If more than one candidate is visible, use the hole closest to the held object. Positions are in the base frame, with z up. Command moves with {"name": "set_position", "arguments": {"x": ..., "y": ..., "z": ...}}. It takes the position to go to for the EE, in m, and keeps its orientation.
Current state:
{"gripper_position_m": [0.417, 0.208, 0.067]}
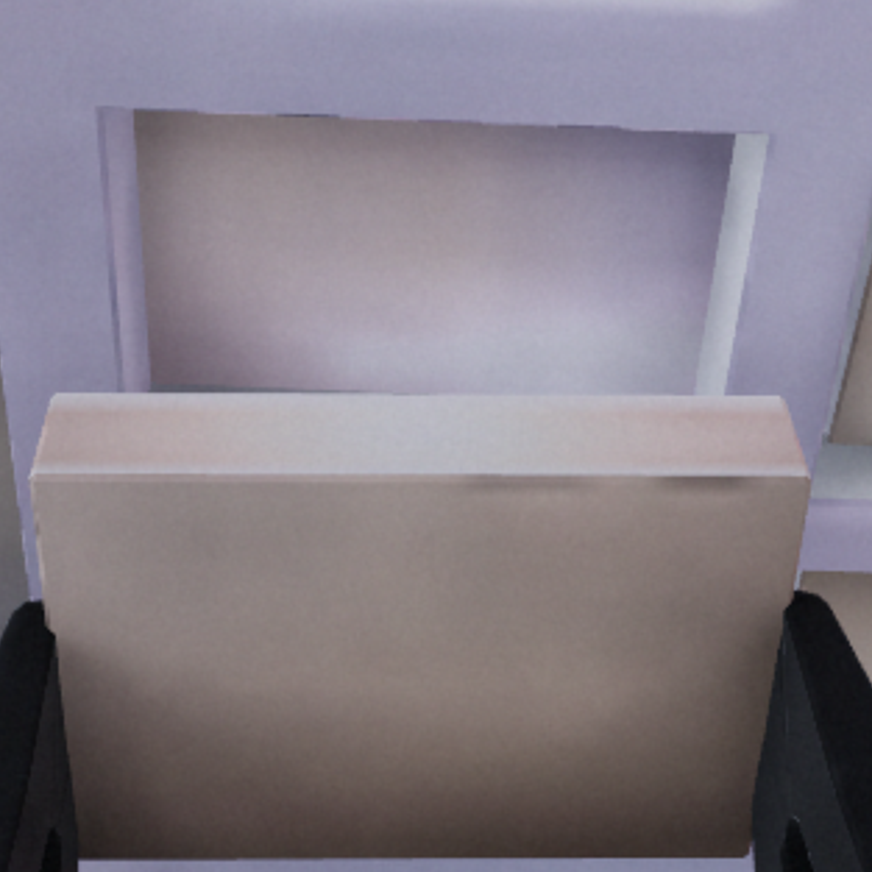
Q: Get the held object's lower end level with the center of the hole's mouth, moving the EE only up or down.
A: {"name": "set_position", "arguments": {"x": 0.417, "y": 0.208, "z": 0.035}}
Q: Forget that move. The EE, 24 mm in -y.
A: {"name": "set_position", "arguments": {"x": 0.417, "y": 0.184, "z": 0.067}}
